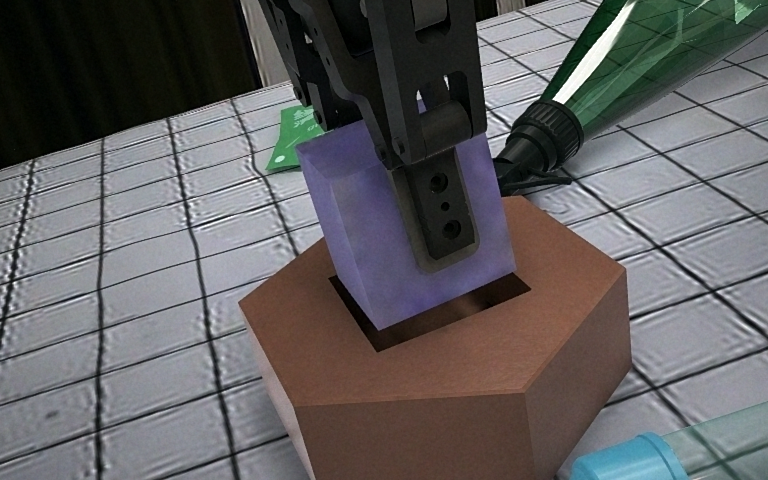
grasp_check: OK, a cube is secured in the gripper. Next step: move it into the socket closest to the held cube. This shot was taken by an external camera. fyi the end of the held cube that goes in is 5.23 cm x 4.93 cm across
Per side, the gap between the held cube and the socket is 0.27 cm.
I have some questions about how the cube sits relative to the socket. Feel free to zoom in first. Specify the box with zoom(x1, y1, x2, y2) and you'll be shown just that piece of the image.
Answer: zoom(260, 100, 640, 480)
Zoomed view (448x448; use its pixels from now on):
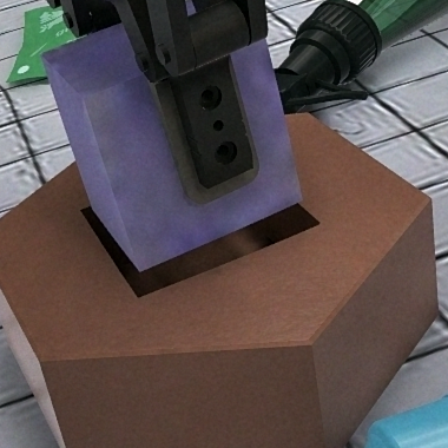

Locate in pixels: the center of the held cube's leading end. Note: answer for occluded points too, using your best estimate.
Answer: [189, 205]

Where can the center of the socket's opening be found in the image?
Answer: [192, 217]

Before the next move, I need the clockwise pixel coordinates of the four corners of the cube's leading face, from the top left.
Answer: [87, 210], [231, 149], [303, 200], [141, 272]

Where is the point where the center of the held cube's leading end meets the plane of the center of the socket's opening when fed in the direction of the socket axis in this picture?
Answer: [192, 217]

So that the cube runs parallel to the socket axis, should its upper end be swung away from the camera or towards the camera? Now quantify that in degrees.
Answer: 5 degrees towards

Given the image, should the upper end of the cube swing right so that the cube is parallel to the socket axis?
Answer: Yes

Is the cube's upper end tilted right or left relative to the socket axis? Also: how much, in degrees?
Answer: 4 degrees left
